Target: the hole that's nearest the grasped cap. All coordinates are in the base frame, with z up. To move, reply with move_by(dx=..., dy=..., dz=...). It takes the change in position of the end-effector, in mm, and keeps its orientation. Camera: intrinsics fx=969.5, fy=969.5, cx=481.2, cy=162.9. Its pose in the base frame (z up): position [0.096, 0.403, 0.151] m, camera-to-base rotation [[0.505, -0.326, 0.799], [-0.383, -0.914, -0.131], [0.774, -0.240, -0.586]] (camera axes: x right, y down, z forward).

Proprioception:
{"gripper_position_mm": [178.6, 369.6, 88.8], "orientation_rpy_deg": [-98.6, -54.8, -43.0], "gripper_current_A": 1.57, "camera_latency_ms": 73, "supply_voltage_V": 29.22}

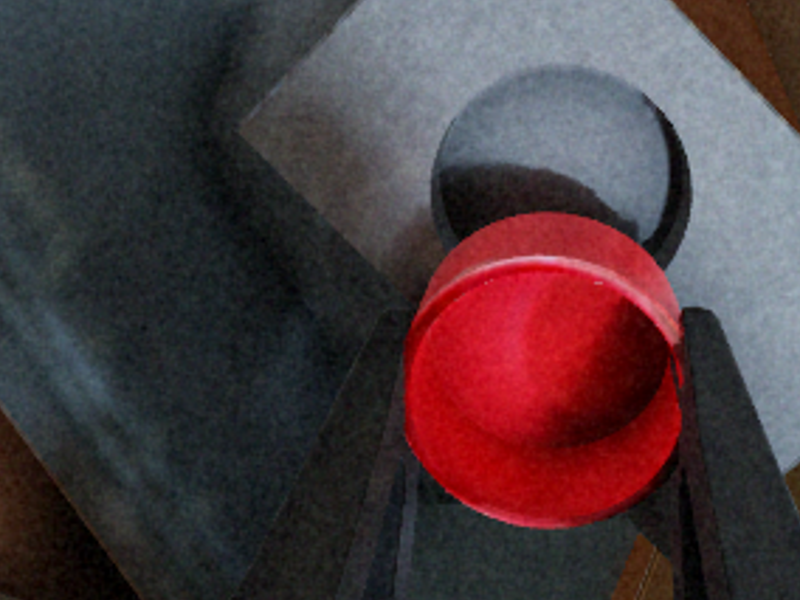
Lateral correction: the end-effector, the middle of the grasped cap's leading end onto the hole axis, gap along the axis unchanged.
move_by(dx=3.1, dy=13.7, dz=6.0)

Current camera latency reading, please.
73 ms
